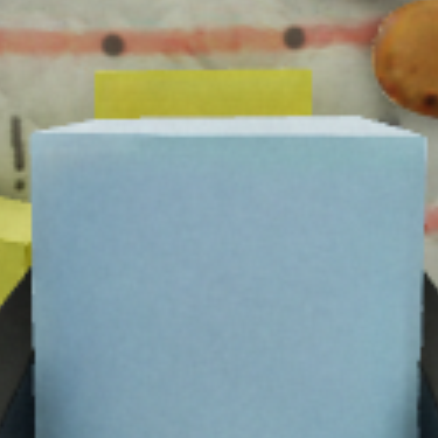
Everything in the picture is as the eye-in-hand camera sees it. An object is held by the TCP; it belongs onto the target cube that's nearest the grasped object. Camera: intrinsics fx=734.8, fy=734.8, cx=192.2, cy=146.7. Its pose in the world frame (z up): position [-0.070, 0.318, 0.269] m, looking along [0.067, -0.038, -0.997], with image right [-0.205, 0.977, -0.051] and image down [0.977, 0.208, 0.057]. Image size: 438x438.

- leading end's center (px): [227, 246]
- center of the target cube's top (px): [202, 176]
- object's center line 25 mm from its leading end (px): [226, 273]
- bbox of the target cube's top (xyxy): [91, 67, 313, 284]
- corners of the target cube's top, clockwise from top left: [91, 68], [313, 67], [312, 284], [94, 282]
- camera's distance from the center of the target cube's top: 20.6 cm
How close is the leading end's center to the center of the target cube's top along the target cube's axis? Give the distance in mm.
Hard to tell from nearly end-on: about 27 to 49 mm. A look from the side would help.
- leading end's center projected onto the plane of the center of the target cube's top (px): [227, 223]
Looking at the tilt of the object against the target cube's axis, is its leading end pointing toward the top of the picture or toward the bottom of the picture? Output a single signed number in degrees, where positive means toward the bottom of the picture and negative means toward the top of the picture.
-1
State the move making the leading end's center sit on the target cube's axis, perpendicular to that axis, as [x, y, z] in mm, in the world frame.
[-11.3, -9.8, 0.0]
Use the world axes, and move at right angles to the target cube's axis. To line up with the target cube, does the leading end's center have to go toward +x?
no
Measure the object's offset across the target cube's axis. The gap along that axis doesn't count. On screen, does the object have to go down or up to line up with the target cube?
Up
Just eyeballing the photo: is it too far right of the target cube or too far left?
It's too far right.
